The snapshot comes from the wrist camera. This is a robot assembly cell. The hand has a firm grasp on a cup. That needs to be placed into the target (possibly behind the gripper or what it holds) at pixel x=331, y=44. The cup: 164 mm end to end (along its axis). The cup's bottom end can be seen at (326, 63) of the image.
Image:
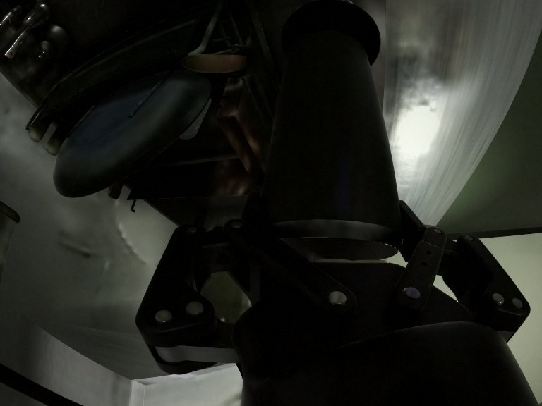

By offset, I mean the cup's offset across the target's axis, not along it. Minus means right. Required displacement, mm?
-6 mm

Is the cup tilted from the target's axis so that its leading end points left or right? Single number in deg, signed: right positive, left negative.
1

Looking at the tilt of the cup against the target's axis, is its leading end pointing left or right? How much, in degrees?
Right, 1 deg

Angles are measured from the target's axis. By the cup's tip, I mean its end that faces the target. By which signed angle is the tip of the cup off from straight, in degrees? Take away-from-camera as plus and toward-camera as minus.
-5°

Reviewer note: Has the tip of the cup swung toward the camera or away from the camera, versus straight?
The tip has swung 5° toward the camera.

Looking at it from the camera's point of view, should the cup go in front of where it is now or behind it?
front

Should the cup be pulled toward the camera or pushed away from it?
pulled
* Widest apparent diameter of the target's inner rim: 95 px
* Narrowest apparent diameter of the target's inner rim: 79 px
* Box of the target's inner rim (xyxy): [283, 2, 377, 80]
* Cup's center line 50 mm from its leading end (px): (329, 104)
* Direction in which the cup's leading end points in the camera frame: [0.09, -0.93, 0.35]
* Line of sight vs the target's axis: 29 deg
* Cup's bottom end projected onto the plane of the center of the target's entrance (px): (326, 57)
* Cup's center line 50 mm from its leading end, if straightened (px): (330, 100)
